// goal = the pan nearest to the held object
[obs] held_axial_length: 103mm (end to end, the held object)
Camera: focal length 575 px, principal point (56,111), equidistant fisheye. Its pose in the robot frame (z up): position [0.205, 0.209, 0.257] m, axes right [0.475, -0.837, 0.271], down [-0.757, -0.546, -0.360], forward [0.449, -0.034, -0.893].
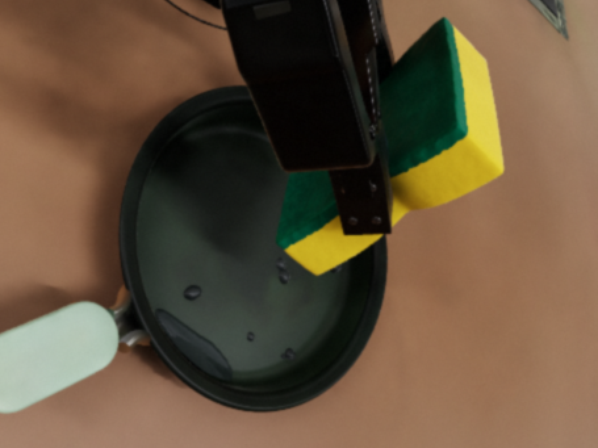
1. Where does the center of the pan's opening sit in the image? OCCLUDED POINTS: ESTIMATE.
(275,242)
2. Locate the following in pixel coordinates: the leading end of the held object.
(307,198)
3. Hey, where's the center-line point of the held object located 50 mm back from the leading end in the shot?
(382,148)
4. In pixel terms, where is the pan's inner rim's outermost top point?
(228,96)
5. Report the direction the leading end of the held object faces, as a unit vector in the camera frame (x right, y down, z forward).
[-0.36, 0.52, 0.78]
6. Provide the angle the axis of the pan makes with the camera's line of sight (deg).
38 deg
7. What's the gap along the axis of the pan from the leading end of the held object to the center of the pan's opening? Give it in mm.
18.7 mm
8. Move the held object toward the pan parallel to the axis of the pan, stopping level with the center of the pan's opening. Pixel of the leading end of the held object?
(284,207)
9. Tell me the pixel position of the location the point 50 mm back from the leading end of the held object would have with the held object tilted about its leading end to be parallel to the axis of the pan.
(380,169)
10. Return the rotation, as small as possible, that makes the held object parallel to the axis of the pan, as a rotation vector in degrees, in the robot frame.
[1, -12, 0]
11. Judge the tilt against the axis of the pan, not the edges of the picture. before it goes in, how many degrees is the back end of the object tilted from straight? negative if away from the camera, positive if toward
-8°
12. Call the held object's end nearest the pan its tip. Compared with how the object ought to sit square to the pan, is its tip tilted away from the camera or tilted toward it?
Toward it
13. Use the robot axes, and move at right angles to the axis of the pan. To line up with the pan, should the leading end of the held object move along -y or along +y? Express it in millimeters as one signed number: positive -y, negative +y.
2.3
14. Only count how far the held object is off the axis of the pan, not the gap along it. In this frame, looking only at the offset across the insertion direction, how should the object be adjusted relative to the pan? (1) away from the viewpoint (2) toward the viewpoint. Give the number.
2
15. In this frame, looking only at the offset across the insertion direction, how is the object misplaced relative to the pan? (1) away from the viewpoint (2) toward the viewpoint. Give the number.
1
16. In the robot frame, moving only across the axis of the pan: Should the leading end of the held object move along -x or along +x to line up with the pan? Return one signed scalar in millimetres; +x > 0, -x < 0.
-19.1
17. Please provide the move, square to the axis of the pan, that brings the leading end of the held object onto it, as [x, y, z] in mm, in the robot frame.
[-19.1, -2.3, 0.0]
